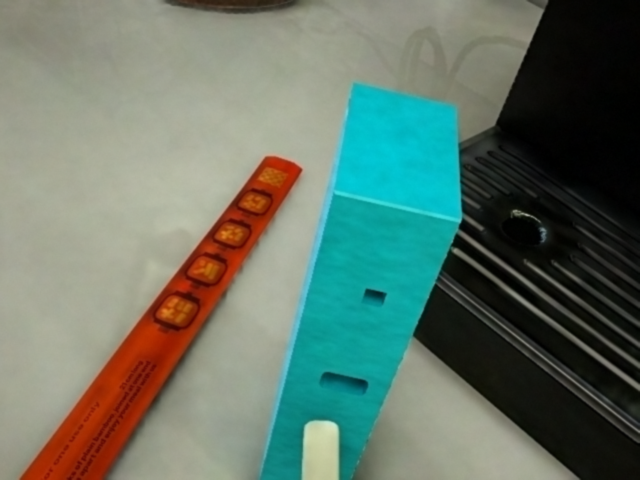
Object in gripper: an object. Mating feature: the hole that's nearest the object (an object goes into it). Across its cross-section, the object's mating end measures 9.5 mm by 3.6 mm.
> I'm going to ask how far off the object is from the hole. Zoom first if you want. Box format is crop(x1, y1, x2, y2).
crop(230, 310, 400, 480)
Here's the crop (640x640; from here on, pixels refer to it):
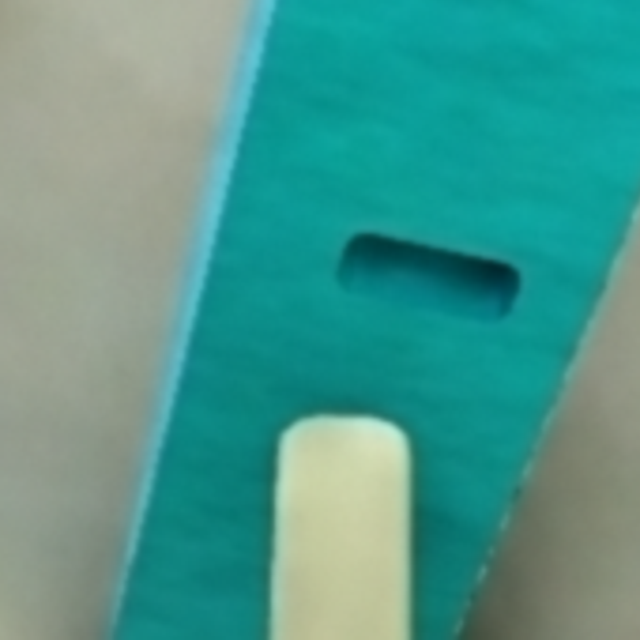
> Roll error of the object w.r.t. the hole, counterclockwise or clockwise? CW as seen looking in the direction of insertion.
Counterclockwise
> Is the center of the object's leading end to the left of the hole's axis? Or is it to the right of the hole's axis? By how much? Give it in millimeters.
5 mm left
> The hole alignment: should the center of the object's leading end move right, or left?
Right
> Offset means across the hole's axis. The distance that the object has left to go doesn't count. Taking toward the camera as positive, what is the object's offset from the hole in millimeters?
-1 mm
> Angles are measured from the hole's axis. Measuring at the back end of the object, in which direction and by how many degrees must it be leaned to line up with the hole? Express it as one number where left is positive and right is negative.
+6°
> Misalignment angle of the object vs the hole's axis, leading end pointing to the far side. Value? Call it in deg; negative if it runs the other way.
-2
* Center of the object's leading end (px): [345, 424]
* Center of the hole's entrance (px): [428, 278]
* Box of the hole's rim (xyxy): [337, 234, 519, 321]
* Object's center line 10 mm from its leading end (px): [342, 552]
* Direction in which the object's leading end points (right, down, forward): [0.02, -0.68, 0.73]
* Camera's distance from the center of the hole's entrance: 20.0 cm
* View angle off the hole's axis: 52°
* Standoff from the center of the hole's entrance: 13 mm
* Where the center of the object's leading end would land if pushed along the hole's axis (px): [365, 278]
